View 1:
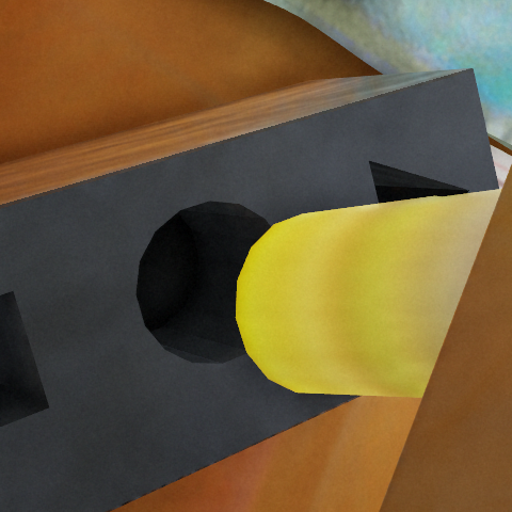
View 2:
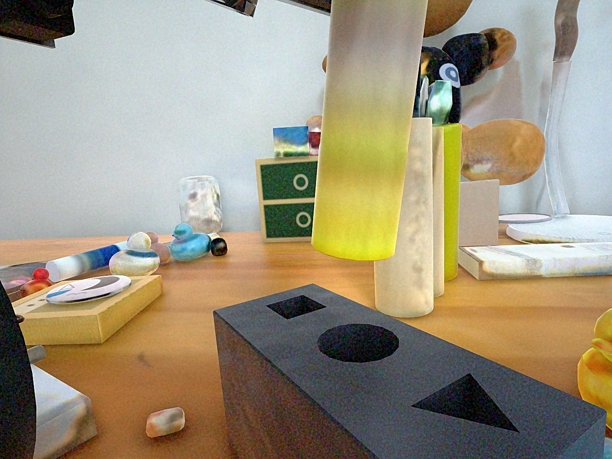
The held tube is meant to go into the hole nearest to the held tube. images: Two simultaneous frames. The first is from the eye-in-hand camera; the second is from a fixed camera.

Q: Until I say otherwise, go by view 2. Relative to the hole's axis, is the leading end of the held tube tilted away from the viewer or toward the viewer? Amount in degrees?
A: away, 3 deg
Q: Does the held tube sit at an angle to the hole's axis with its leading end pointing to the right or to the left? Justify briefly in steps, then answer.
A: Leading end at (352, 248)
50 mm back along its center line: (374, 45)
If it were straight, that would be at (343, 48)
The difference has a component of 31.3 px to the right
At about 4.23 px/mm, that's 31.3 / 4.23 = 7.4 mm
Its tail end leans asin(7.4 / 50) = 9° that way, so its leading end points to the left
=> left
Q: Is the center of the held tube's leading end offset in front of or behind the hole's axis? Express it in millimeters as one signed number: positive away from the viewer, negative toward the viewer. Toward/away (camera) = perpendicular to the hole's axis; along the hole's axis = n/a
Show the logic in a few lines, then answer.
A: View 2: leading end at (352, 248), hole at (357, 341)
View 1: leading end at (312, 303), hole at (216, 282)
Let g be the gap along the axis, d the offset away from view 2's camera, and s the offset to the right in view 2
s ≈ -0.1 mm
In view 2 it looks 23.8 mm out along the axis: 0.89 g + 0.46 d = 23.8
In view 1 it looks 11.8 mm out along the axis: 0.43 g - 0.89 d + 0.14 s = 11.8
Solving: g = 26.9 mm, d = -0.3 mm
=> -0.3
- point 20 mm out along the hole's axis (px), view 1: (284, 296)
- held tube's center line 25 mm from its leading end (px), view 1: (443, 297)
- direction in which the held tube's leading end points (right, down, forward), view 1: [-0.71, 0.08, 0.70]
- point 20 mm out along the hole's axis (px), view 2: (354, 272)
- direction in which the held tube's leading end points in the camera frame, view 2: [-0.07, 0.97, 0.24]
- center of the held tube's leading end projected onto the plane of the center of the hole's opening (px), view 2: (357, 341)
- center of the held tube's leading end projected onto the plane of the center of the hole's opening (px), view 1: (217, 284)
